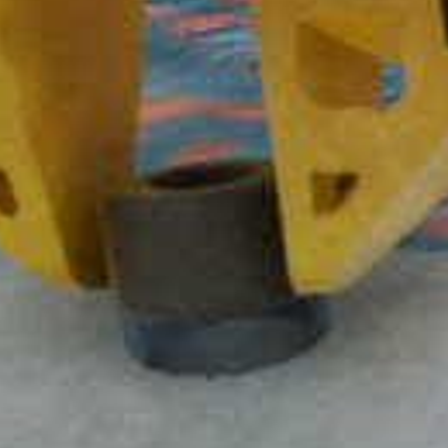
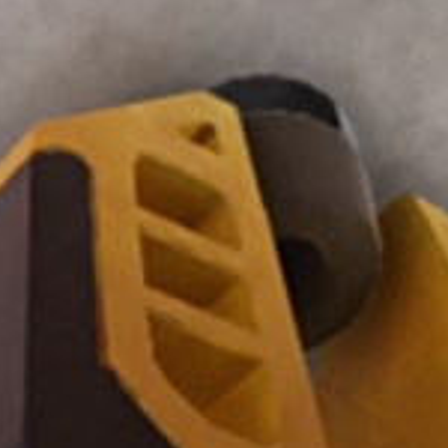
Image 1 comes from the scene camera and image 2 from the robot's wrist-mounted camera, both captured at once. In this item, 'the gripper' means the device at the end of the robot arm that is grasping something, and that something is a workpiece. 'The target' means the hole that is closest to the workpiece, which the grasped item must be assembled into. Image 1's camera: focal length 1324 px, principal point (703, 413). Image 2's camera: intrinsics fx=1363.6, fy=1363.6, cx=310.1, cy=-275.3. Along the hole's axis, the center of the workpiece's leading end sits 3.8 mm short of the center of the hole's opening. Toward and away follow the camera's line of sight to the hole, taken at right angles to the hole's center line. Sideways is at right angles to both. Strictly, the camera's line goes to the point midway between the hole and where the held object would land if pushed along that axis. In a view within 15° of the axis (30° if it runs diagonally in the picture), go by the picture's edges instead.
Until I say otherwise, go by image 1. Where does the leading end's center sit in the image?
(227, 289)
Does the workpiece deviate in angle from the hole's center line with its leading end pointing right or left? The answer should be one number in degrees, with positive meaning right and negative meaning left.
1
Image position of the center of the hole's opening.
(230, 317)
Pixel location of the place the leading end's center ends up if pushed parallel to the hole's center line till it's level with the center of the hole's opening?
(232, 316)
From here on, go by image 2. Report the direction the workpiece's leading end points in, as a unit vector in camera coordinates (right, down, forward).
[-0.21, -0.38, 0.90]
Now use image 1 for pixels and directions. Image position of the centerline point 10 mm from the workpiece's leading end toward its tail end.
(209, 209)
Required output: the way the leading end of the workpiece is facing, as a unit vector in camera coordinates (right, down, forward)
[0.08, 0.92, 0.38]
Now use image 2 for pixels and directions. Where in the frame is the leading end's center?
(258, 195)
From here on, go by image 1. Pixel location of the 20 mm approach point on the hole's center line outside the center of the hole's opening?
(200, 169)
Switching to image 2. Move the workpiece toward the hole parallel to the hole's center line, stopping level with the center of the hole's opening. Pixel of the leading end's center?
(251, 181)
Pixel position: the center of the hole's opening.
(254, 180)
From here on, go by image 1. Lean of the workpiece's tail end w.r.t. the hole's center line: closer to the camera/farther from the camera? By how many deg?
Farther, 15°
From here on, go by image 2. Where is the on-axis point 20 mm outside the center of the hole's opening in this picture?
(293, 265)
